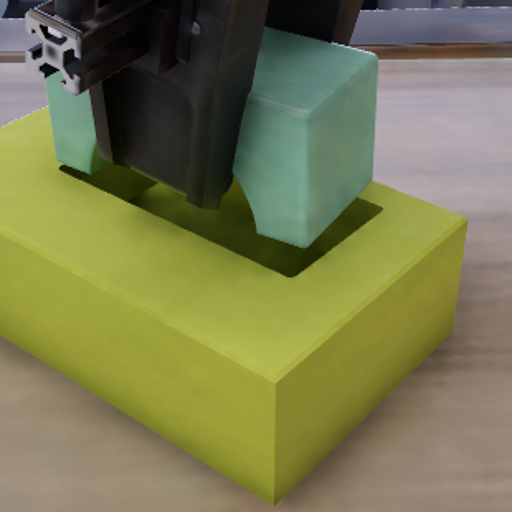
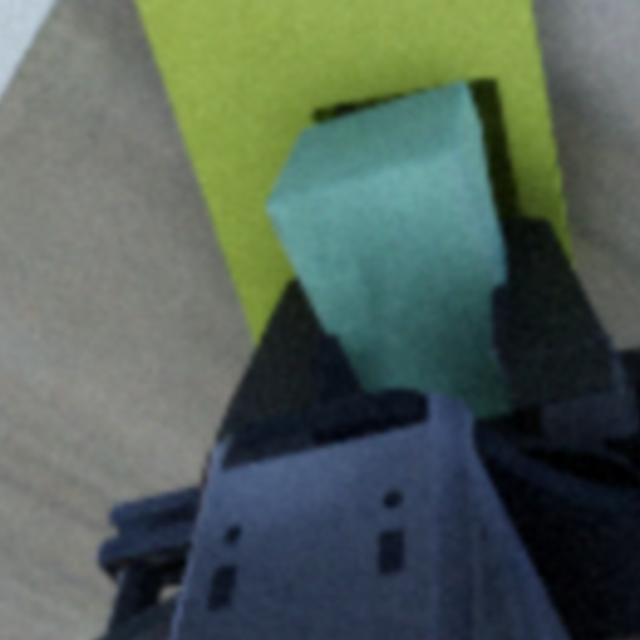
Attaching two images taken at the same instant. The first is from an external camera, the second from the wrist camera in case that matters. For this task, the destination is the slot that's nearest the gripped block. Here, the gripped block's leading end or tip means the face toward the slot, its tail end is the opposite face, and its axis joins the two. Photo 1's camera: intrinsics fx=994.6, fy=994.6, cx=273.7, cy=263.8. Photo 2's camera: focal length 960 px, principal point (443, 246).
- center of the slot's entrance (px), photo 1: (216, 187)
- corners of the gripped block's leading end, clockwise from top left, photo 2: (300, 127), (464, 75), (567, 372), (424, 407)
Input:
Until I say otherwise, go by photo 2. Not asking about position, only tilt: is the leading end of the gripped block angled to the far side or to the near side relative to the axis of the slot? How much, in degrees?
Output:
near side, 1°
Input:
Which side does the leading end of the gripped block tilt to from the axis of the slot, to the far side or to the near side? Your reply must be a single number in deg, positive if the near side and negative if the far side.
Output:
1
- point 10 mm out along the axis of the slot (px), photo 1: (214, 146)
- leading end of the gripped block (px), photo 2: (442, 257)
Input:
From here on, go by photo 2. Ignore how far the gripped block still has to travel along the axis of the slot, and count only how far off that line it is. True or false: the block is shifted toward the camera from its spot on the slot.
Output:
True
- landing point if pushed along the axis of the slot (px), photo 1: (213, 183)
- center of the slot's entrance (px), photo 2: (439, 259)
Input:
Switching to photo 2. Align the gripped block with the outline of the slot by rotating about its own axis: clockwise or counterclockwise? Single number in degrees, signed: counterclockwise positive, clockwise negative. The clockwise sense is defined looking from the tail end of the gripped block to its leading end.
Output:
-8
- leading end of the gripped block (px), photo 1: (212, 172)
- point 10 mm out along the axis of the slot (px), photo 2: (437, 287)
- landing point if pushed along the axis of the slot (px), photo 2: (443, 250)
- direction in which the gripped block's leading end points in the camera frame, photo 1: [-0.01, 0.80, 0.61]
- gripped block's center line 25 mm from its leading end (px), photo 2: (433, 335)
